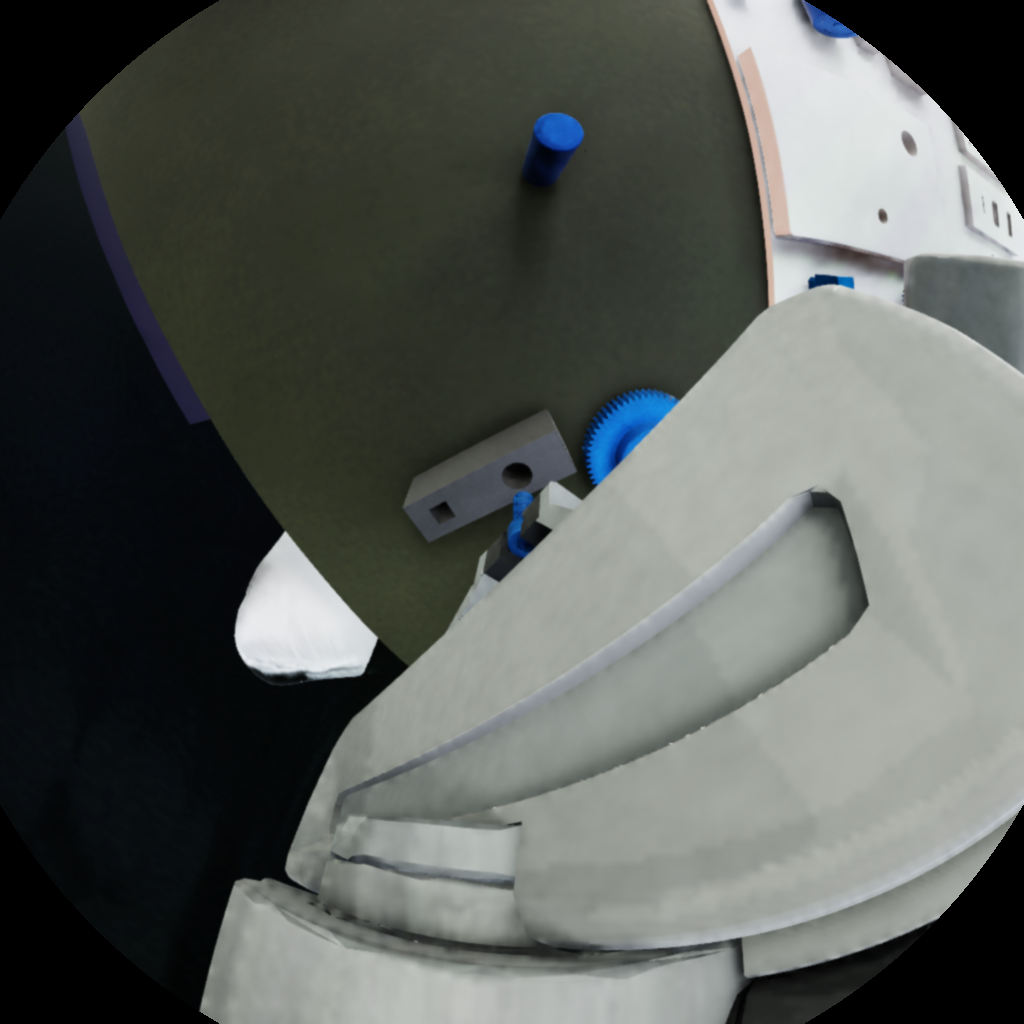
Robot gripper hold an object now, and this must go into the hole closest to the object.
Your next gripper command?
Swing the object's tail end 3° towards the camera, pivoting on its leading end. Move the object 1.9 mm towards the camera. Then guide it straight in.
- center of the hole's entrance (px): (517, 476)
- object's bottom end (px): (523, 499)
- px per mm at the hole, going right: 2.4
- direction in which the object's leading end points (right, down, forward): [-0.02, -0.55, 0.83]
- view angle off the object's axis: 32°
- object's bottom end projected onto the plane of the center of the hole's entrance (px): (520, 479)
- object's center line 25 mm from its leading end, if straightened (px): (528, 536)
